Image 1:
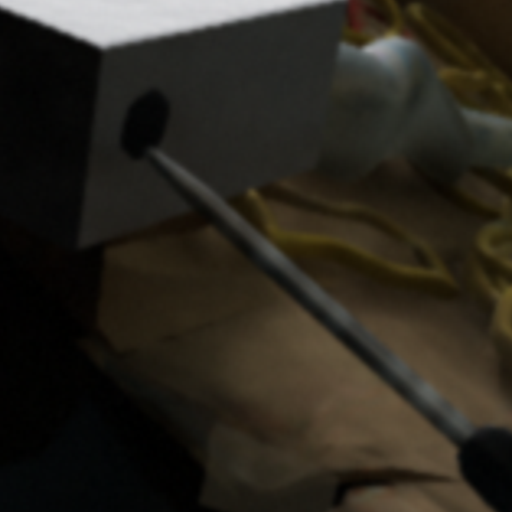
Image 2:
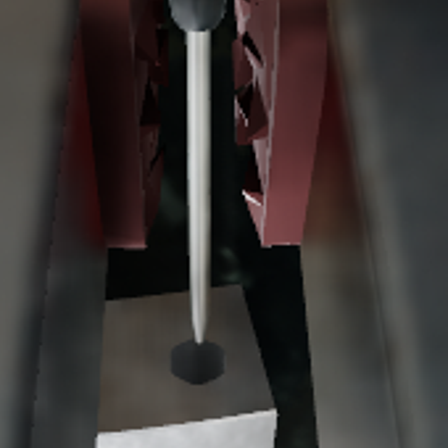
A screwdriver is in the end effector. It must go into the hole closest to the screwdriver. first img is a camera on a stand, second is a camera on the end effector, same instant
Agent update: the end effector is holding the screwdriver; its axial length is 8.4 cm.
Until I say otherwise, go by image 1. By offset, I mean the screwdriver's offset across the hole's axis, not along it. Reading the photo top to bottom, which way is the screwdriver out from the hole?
Toward the bottom
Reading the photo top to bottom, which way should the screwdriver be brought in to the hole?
Toward the top
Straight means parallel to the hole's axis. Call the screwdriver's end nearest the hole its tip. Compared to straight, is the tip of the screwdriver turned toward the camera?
Yes
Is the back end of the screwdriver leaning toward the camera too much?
No
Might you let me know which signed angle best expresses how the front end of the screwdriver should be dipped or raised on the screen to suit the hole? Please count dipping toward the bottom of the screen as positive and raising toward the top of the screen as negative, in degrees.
+16°
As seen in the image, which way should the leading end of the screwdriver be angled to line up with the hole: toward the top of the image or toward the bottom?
bottom
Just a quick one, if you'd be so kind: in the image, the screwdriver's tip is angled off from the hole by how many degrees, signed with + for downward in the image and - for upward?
-16°
